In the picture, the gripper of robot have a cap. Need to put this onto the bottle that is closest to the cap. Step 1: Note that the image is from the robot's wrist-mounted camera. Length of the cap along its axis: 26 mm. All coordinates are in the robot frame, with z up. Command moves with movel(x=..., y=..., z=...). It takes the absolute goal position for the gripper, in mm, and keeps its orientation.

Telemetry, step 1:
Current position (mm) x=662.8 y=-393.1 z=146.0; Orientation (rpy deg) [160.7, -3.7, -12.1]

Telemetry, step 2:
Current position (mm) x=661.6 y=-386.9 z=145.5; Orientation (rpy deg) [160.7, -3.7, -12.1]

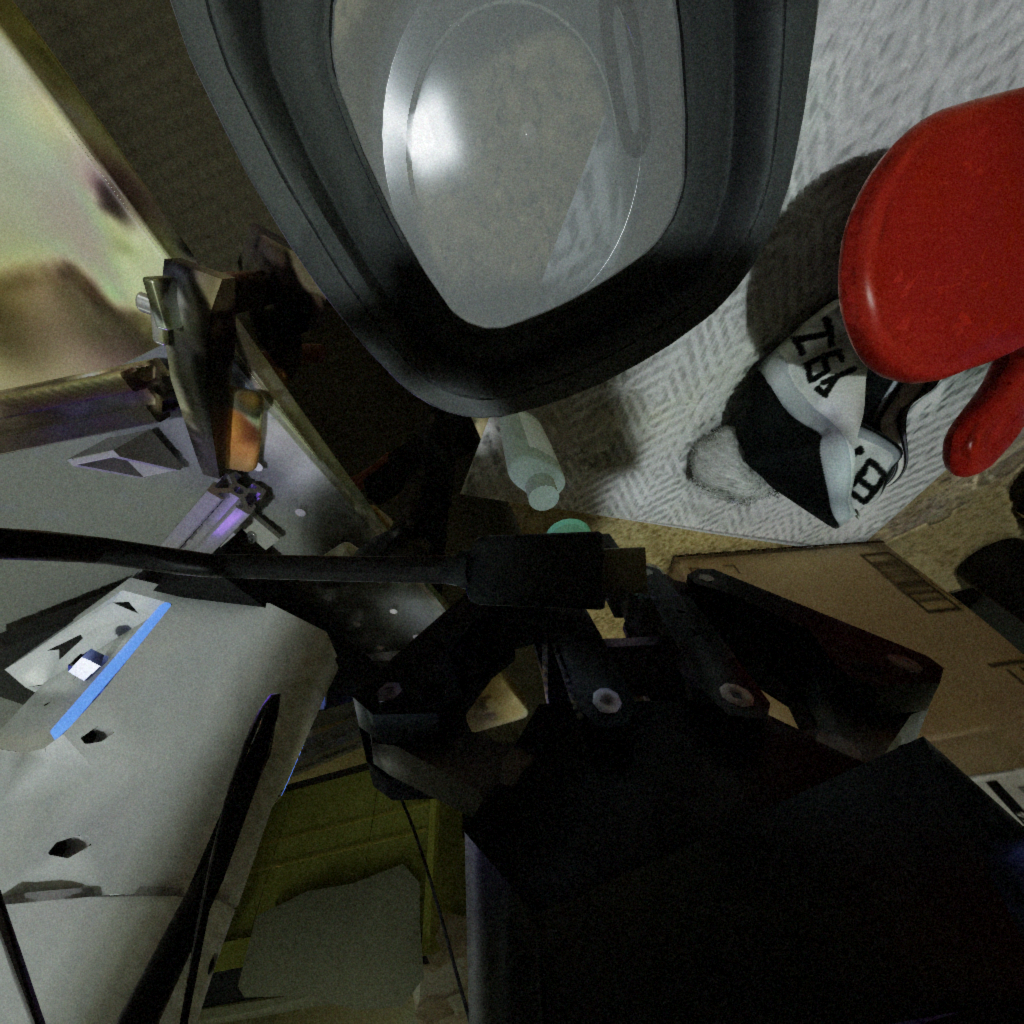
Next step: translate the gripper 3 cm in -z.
movel(x=661.6, y=-386.9, z=115.5)
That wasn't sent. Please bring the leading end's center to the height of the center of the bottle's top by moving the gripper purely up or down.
movel(x=661.6, y=-386.9, z=113.2)
